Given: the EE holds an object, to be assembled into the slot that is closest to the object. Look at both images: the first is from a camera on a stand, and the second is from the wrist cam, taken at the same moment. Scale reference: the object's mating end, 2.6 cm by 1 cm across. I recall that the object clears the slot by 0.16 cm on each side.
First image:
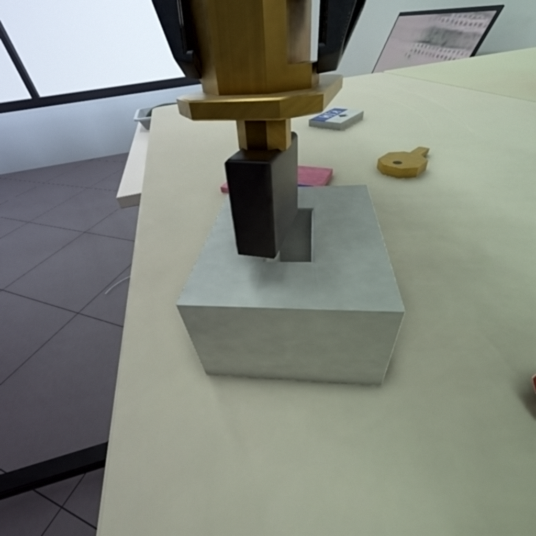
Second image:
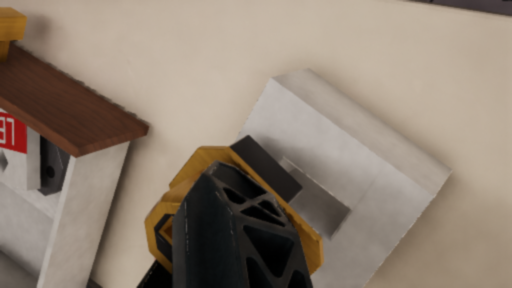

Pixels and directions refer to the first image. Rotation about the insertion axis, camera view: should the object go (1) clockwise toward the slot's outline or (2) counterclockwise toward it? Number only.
2

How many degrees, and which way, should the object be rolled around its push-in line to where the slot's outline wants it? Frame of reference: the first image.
9.7° counterclockwise.

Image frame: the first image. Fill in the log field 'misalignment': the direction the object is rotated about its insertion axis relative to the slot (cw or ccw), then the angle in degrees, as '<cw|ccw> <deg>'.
cw 9.7

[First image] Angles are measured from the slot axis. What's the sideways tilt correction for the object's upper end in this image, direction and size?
Left, 1.7°

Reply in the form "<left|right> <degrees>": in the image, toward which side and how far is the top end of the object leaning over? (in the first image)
right 1.7

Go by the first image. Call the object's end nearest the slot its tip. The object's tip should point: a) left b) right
b

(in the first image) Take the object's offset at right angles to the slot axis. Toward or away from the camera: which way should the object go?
Away from the camera

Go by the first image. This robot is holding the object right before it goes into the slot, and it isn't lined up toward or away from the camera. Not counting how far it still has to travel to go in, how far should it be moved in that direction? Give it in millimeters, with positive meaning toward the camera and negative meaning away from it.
-13.8 mm

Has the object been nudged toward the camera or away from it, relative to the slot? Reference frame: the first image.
Toward it

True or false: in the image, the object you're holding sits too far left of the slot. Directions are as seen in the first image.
True

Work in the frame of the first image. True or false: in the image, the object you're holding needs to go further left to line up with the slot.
False

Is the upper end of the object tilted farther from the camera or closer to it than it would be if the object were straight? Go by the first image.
farther

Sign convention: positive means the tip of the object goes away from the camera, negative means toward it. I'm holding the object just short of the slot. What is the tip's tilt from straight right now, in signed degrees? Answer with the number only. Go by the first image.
-4.3
